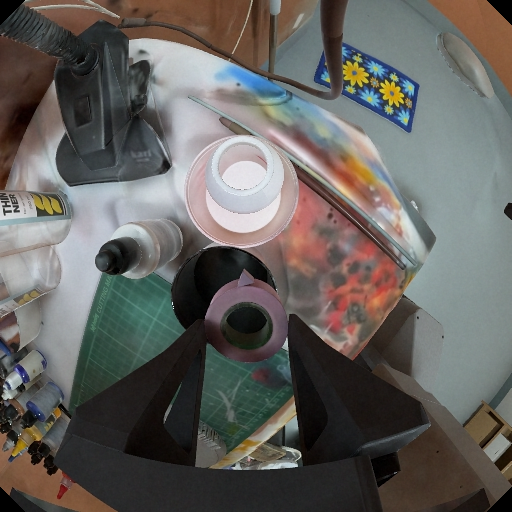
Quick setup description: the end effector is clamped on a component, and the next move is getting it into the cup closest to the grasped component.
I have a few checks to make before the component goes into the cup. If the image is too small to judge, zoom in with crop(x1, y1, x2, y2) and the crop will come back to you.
crop(140, 160, 400, 420)
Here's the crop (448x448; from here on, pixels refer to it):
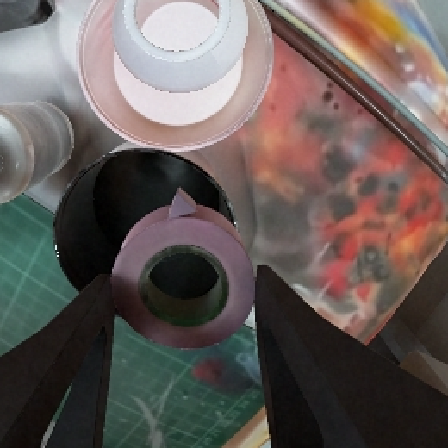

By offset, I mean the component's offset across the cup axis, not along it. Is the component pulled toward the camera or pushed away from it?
pushed

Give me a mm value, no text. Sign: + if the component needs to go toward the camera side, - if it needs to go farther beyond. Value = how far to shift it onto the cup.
3

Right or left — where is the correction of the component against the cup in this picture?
Left

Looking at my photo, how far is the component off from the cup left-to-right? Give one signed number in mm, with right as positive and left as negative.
+14 mm

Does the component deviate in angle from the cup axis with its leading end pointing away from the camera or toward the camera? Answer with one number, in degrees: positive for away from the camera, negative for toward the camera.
+6

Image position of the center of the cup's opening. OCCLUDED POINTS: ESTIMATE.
(143, 243)

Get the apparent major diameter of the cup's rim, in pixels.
181 px

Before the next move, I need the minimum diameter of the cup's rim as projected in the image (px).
167 px

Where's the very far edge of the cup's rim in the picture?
(134, 319)

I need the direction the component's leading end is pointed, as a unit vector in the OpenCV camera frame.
[-0.03, -0.09, 1.00]

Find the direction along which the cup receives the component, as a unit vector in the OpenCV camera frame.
[-0.03, -0.19, 0.98]

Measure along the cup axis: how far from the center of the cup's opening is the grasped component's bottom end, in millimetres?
8 mm

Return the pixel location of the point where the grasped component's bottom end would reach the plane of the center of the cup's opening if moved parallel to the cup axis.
(183, 257)

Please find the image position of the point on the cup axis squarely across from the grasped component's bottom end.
(141, 251)
